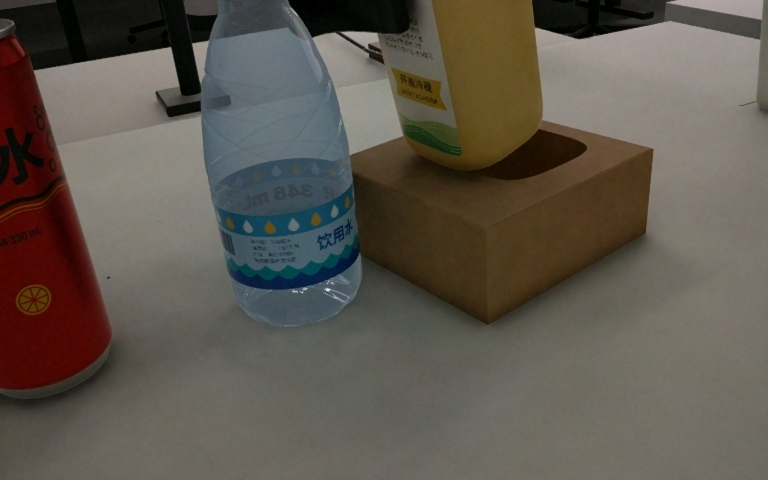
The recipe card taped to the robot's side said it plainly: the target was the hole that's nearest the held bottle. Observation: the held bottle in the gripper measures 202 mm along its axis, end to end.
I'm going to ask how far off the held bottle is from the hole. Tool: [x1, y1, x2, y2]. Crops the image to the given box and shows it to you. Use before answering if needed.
[320, 0, 670, 350]
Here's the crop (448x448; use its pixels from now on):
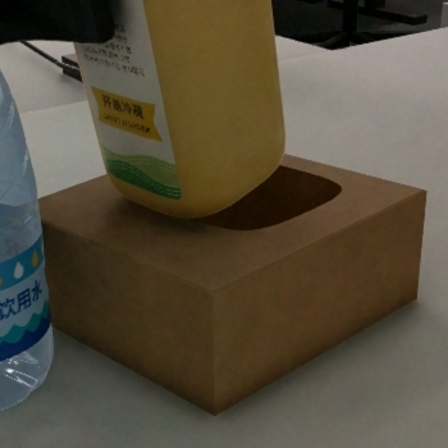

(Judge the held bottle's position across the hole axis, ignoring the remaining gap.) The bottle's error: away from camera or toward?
Toward the camera.

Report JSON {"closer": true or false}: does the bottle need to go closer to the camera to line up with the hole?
{"closer": false}

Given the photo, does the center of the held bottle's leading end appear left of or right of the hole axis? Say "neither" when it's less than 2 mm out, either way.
Left

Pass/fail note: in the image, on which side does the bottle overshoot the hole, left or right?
Left

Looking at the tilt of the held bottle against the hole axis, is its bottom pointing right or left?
Right

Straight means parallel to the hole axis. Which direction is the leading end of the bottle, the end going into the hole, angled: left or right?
right

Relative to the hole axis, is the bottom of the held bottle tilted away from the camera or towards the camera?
Away

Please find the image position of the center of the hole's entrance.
(242, 191)

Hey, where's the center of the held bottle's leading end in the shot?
(197, 173)

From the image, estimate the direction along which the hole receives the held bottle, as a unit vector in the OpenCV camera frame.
[0.08, 0.88, 0.46]

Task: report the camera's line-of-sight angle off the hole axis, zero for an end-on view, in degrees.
69

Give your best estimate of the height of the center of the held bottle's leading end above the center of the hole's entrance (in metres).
0.0094

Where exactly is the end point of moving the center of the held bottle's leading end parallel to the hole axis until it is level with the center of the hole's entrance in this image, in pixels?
(198, 195)

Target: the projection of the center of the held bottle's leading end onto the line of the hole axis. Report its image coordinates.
(242, 169)

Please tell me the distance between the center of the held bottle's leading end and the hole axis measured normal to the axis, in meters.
0.0181
